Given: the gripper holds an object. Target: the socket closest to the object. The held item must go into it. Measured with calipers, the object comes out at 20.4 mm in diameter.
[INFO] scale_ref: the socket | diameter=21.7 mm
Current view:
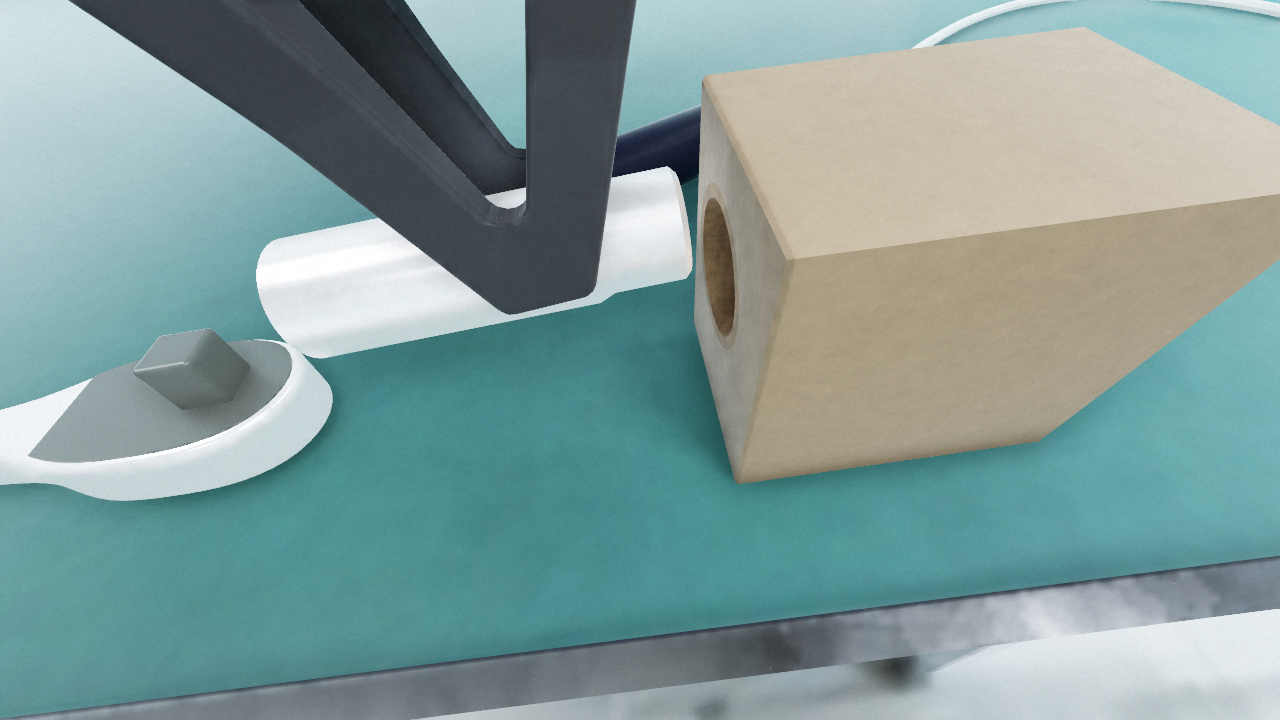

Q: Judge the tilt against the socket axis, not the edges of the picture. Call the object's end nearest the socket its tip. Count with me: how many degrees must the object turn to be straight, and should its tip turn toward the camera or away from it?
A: 1.8 degrees, away from the camera.

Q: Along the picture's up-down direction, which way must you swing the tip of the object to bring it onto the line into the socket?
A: Downward

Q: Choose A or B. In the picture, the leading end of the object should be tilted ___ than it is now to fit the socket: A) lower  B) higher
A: A

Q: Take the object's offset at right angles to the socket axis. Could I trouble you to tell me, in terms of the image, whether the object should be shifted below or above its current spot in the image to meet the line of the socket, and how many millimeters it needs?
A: Below, 7.9 mm

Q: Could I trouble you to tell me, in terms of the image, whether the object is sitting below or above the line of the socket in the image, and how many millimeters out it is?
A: Above, 7.9 mm

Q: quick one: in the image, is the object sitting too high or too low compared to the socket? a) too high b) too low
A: a

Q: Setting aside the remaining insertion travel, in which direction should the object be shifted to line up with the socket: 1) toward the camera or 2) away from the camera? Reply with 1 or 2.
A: 1

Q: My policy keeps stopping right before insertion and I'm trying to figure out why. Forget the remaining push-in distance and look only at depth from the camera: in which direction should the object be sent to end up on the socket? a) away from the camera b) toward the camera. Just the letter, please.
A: b

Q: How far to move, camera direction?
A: 4.8 mm toward the camera.
